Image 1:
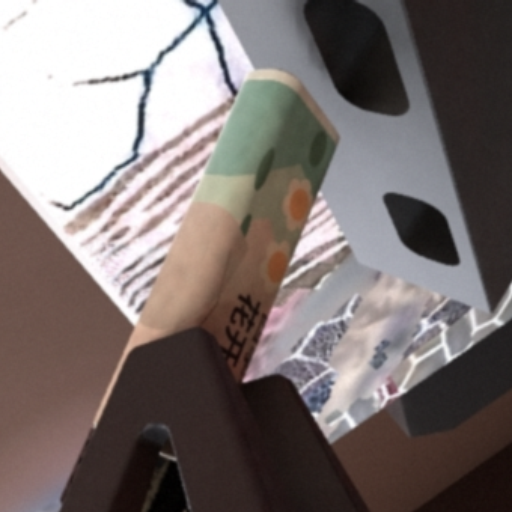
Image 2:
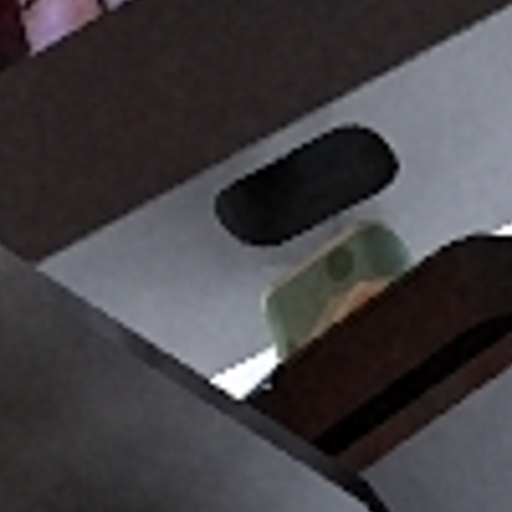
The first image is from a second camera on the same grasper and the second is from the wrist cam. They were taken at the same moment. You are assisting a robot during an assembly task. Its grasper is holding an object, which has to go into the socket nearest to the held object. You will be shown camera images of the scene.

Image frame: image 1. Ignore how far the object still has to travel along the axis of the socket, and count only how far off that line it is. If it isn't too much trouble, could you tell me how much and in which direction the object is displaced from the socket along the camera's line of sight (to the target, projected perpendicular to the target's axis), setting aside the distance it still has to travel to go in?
2.3 mm away from the camera
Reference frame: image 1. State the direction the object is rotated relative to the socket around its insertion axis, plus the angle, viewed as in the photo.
counterclockwise, 4.0°
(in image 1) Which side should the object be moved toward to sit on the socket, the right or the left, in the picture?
right
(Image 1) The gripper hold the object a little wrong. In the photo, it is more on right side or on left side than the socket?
Left side
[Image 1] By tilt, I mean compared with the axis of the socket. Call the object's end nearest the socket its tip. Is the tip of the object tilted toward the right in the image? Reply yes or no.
no
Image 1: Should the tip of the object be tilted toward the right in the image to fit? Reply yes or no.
yes
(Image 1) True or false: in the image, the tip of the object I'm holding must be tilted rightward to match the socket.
True
